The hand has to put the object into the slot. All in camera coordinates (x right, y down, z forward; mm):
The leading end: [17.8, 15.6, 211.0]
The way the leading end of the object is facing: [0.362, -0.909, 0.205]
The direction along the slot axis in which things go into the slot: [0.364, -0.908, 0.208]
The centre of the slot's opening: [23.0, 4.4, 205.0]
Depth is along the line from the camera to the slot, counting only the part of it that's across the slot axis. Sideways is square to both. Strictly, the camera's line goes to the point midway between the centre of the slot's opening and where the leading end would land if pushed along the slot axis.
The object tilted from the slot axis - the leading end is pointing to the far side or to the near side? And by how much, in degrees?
0°
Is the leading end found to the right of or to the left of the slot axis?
left
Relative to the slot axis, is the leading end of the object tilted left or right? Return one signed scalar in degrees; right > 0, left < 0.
0
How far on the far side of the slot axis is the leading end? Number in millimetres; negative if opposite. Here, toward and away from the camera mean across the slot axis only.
+8.3
